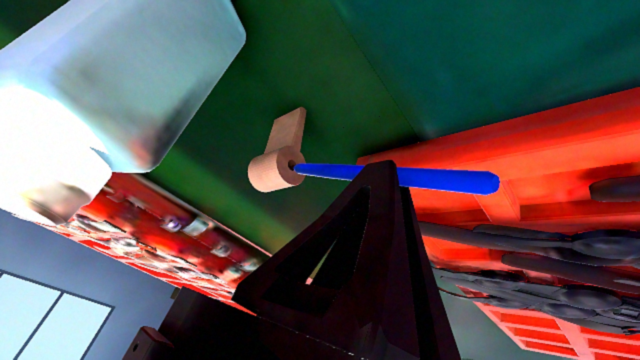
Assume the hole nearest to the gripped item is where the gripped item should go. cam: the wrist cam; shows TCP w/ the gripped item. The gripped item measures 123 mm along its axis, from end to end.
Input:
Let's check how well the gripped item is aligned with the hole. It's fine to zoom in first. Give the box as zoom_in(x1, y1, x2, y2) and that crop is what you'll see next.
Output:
zoom_in(260, 100, 360, 200)
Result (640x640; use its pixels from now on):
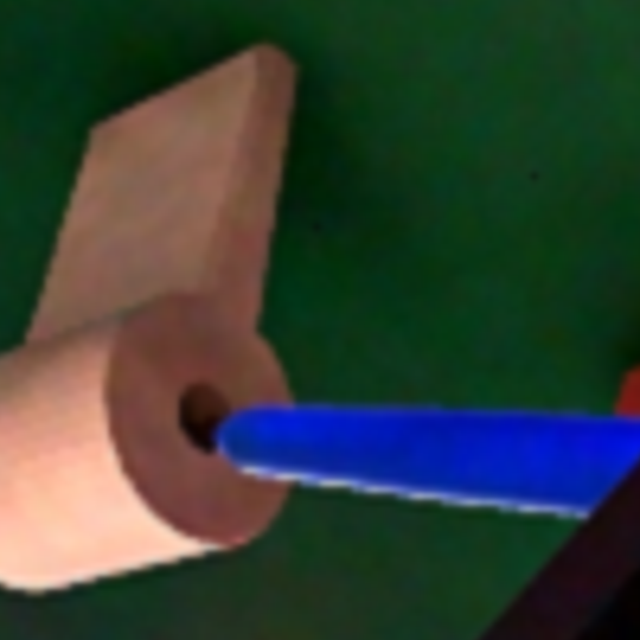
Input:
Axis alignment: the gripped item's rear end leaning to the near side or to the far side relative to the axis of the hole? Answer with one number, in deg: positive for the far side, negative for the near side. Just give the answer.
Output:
-15
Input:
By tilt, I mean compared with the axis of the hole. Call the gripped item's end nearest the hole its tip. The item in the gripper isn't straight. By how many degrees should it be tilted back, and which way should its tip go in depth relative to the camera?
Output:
15°, tip toward the camera
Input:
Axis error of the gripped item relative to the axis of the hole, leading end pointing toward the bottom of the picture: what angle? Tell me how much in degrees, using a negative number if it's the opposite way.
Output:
-10
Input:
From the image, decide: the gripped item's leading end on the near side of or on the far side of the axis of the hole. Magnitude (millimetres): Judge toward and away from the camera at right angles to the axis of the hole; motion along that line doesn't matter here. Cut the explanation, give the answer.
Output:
1 mm to the near side
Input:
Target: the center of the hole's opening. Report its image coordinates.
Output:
(205, 417)
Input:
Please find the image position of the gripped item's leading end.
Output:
(228, 437)
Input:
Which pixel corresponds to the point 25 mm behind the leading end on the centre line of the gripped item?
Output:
(370, 448)
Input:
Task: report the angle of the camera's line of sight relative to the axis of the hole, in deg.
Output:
44
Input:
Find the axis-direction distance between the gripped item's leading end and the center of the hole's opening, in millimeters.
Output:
3
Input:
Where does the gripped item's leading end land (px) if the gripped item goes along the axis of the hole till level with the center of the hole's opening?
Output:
(208, 443)
